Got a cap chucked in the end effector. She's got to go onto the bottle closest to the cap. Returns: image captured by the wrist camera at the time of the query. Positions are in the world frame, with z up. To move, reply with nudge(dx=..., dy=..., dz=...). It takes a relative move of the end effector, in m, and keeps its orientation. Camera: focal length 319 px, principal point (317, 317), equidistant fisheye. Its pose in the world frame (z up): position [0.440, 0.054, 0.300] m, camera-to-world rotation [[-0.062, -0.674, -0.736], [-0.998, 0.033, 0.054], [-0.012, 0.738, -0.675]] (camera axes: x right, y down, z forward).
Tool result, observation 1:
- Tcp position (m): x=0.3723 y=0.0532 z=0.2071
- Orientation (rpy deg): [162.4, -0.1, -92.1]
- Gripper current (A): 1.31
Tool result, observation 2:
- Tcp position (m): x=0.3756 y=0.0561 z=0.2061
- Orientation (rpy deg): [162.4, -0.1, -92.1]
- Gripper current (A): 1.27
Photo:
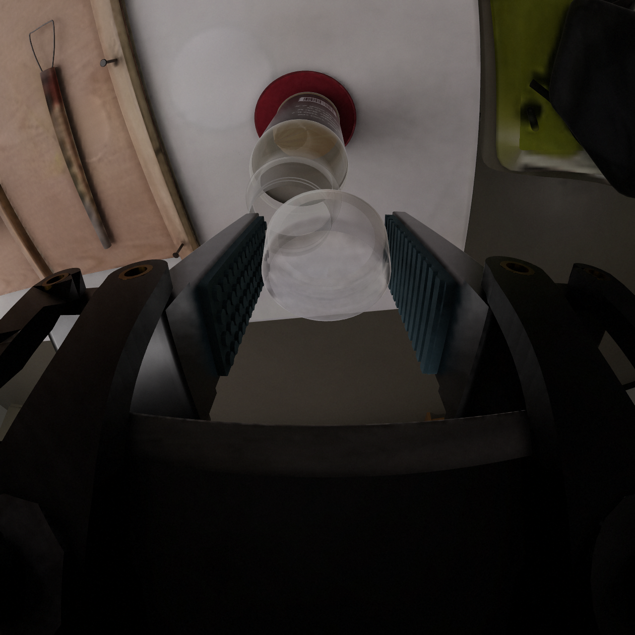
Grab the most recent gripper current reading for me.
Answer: 1.27 A
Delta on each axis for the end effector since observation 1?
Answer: x=0.0033 y=0.0029 z=-0.0010
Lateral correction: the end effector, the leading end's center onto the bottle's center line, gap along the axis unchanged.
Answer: nudge(dx=0.0007, dy=0.0140, dz=0.0000)
